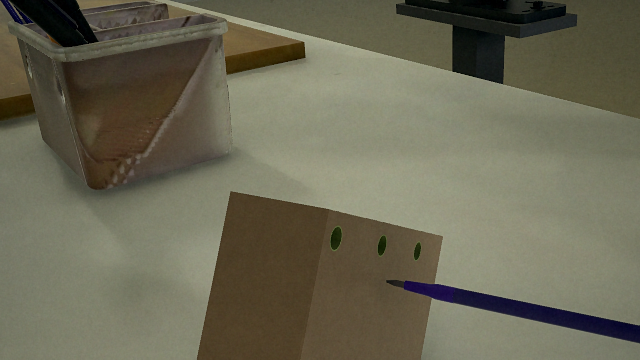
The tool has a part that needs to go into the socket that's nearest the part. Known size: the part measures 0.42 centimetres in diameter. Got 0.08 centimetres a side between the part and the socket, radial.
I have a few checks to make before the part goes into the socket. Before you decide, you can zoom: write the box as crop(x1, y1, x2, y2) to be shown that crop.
crop(340, 210, 480, 350)
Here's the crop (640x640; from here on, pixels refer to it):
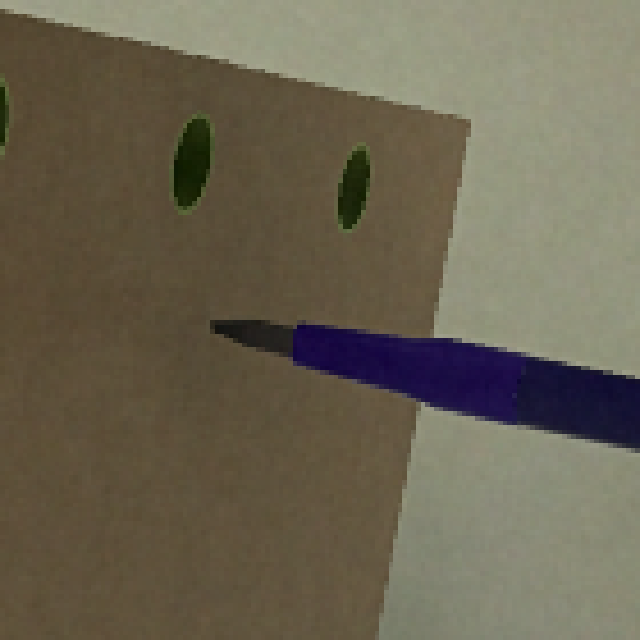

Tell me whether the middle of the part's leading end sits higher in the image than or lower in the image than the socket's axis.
Lower

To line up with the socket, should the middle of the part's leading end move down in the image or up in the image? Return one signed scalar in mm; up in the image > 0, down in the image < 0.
+9.3
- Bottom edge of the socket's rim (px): [183, 209]

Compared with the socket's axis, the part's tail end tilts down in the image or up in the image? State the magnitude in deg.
Up, 0.9°

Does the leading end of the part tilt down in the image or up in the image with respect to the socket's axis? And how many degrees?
Down, 0.9°
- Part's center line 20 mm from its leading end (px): [535, 393]
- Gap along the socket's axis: 3.3 mm
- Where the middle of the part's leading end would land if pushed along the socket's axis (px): [162, 313]

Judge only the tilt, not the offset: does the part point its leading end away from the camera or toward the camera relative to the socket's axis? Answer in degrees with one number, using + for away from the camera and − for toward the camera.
-0.4
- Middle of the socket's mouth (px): [192, 163]
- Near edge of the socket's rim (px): [174, 158]
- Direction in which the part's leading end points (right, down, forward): [-0.87, -0.13, 0.47]
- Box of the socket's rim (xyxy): [172, 116, 212, 209]
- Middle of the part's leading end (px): [213, 325]
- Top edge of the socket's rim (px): [202, 116]
